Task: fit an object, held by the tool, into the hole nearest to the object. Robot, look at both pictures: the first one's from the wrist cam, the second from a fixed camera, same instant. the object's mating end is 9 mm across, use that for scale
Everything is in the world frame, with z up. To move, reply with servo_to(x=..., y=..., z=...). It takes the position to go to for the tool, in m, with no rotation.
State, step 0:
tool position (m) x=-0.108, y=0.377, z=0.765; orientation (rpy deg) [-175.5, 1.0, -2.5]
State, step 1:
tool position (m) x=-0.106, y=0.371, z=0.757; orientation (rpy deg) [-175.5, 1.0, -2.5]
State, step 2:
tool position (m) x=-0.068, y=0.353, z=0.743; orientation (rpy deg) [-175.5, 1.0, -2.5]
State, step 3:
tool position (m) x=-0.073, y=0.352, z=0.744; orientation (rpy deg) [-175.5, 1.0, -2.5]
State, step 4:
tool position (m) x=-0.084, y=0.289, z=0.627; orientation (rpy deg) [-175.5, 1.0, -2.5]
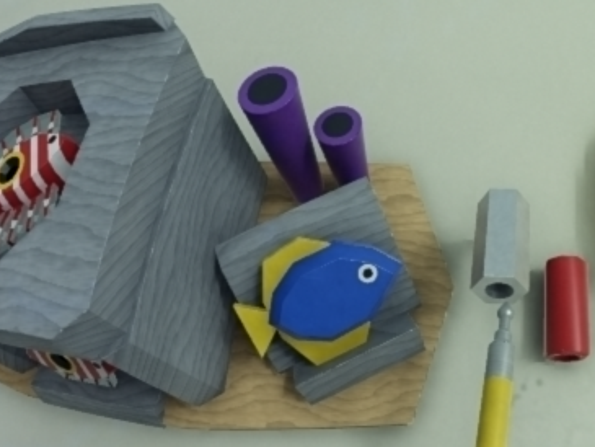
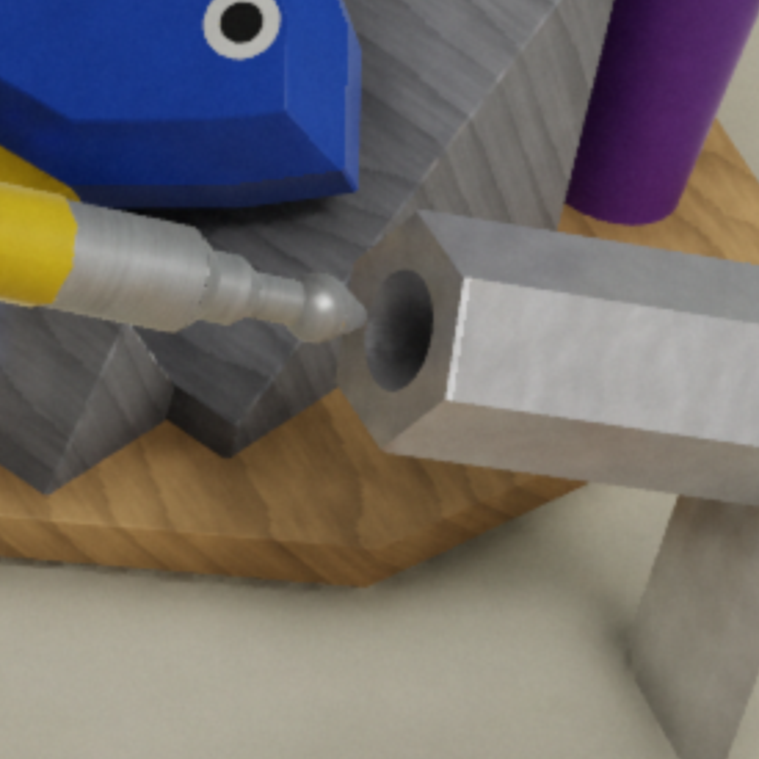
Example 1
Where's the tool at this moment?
x=-0.084, y=0.289, z=0.627

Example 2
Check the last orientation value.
[-175.5, 1.0, -2.5]
